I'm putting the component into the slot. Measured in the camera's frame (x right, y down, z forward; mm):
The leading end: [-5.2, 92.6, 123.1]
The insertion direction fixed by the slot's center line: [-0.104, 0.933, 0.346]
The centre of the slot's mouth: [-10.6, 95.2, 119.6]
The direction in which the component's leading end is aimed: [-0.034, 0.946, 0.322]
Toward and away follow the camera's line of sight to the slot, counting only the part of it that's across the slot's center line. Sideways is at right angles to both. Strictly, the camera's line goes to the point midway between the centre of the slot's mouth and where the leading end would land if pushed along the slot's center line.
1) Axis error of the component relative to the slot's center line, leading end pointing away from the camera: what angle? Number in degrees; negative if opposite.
-1
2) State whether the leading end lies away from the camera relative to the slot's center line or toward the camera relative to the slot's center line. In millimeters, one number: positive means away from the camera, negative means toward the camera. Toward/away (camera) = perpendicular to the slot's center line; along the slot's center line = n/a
4.5
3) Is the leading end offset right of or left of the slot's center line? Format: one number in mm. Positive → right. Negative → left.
4.9
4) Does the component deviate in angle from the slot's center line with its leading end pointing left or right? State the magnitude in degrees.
4° right
